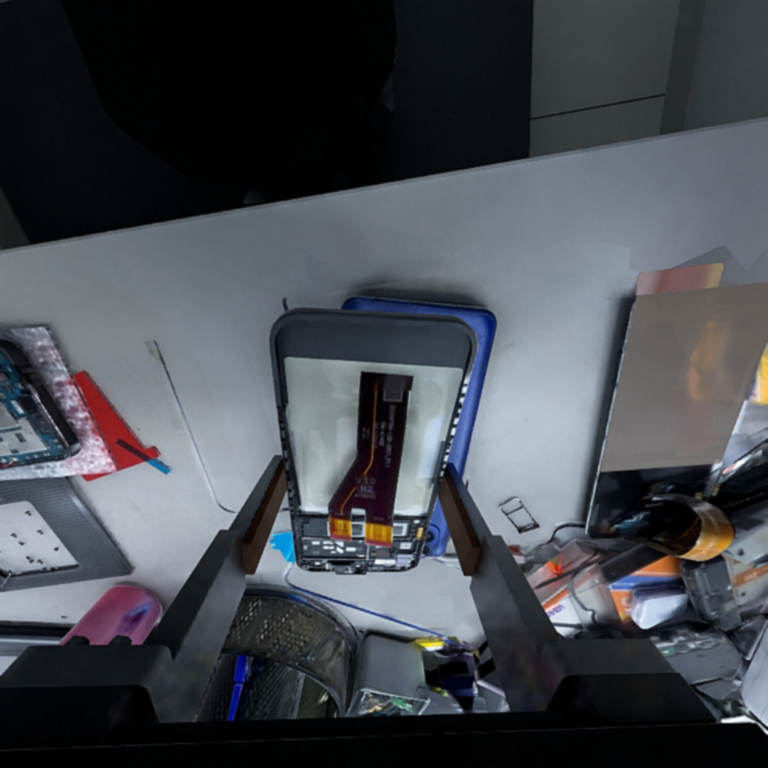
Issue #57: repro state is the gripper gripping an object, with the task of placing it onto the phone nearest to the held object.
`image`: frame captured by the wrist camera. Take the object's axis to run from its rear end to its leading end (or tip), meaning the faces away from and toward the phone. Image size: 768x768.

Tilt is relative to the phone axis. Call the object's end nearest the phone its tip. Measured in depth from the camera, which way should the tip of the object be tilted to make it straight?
Away from the camera
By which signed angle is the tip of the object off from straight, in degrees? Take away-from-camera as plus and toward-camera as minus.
-10°
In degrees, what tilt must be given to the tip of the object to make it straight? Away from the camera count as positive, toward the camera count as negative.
+10°
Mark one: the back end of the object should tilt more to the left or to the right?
left
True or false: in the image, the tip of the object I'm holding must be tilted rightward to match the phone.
True
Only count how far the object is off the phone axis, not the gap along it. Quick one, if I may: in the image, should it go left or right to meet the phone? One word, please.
right
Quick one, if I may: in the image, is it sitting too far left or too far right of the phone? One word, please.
left
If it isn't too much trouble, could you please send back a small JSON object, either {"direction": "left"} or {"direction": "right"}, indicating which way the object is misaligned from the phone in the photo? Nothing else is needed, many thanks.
{"direction": "left"}
